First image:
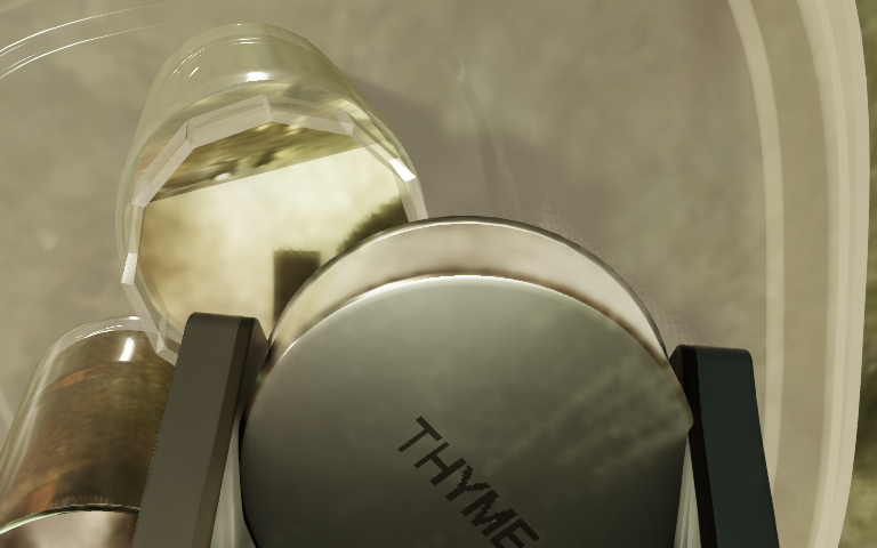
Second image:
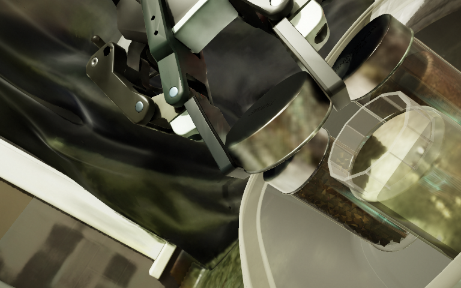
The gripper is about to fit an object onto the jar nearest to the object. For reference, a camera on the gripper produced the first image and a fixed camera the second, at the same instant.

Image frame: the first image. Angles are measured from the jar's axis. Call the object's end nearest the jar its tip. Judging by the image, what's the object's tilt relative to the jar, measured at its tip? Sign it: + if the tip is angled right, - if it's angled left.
14°
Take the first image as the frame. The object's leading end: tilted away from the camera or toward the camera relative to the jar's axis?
Away
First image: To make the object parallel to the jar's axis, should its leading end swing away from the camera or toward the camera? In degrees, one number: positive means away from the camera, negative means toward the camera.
-6
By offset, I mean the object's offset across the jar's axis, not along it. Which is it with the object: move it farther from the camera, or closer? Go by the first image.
Move it closer to the camera, 15 mm.
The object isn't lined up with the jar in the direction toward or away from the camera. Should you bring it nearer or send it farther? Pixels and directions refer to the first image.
Nearer
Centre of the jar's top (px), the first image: (286, 265)
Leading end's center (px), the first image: (464, 411)
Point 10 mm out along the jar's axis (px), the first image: (293, 296)
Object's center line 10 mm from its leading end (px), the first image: (465, 463)
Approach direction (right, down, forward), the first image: [-0.24, -0.36, 0.90]
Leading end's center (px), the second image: (285, 133)
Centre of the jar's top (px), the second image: (363, 135)
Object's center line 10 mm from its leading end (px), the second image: (269, 115)
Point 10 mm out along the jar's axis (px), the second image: (341, 120)
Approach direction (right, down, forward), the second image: [0.84, 0.52, 0.14]
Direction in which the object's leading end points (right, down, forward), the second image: [0.68, 0.70, 0.22]
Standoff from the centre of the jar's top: 21 mm
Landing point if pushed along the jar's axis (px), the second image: (326, 160)
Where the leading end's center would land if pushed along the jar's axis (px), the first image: (421, 331)
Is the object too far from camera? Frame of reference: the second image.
Yes
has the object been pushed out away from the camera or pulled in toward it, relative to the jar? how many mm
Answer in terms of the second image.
pushed out away from the camera, 12 mm
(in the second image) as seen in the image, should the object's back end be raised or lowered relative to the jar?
it should be lowered.
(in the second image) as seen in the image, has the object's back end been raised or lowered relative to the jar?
it's been raised.
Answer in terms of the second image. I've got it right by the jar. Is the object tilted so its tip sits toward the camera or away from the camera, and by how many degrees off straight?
Tip away from the camera, 3°
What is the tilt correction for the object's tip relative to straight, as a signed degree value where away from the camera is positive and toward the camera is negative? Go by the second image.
-3°
